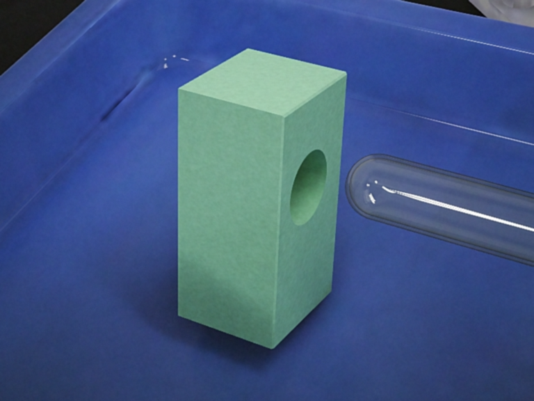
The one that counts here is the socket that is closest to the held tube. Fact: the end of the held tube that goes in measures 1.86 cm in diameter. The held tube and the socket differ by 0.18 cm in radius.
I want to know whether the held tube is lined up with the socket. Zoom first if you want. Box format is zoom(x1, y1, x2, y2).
zoom(214, 10, 534, 330)
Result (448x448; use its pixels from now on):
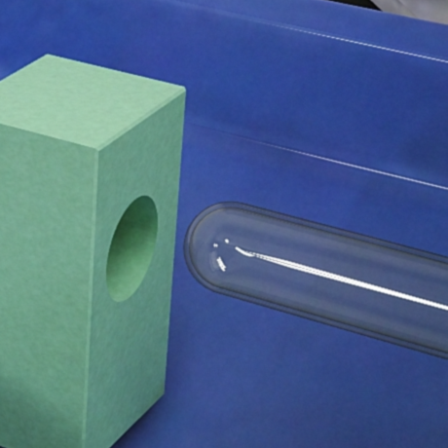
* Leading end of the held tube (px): x=188, y=236
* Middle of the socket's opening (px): x=132, y=248
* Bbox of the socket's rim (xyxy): [106, 195, 157, 301]
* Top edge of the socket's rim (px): x=147, y=195
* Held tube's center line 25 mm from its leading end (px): x=303, y=268
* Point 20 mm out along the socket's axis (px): x=222, y=274
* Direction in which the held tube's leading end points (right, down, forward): [-0.87, -0.26, 0.42]
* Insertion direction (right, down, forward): [-0.87, -0.26, 0.42]
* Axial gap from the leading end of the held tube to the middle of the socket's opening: 9 mm
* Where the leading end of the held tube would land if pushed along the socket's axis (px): x=146, y=224
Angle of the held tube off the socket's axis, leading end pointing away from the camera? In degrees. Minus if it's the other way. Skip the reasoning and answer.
0
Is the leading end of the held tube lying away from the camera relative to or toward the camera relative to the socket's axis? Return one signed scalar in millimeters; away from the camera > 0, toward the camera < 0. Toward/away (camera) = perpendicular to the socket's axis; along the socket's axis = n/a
4
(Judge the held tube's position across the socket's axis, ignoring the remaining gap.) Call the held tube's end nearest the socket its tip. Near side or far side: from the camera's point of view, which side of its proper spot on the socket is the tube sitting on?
Far side
